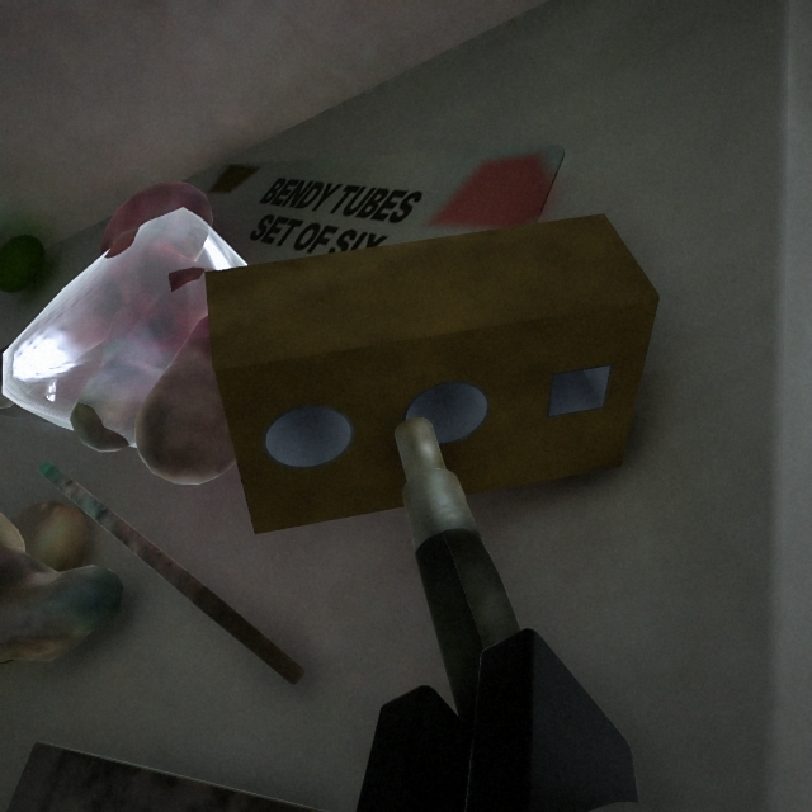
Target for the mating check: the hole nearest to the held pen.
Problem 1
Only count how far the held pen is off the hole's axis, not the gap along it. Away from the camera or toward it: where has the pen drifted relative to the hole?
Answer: Toward it
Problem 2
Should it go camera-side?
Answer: No.
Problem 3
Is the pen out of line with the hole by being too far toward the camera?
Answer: Yes
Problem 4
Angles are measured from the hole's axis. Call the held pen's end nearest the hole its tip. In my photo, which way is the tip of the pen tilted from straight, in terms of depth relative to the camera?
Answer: Toward the camera
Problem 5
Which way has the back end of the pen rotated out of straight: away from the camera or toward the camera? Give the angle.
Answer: Away from the camera, 4°
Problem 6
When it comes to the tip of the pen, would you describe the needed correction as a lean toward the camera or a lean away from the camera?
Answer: Away
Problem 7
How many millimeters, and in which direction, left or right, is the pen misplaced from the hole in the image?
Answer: 5.9 mm, left
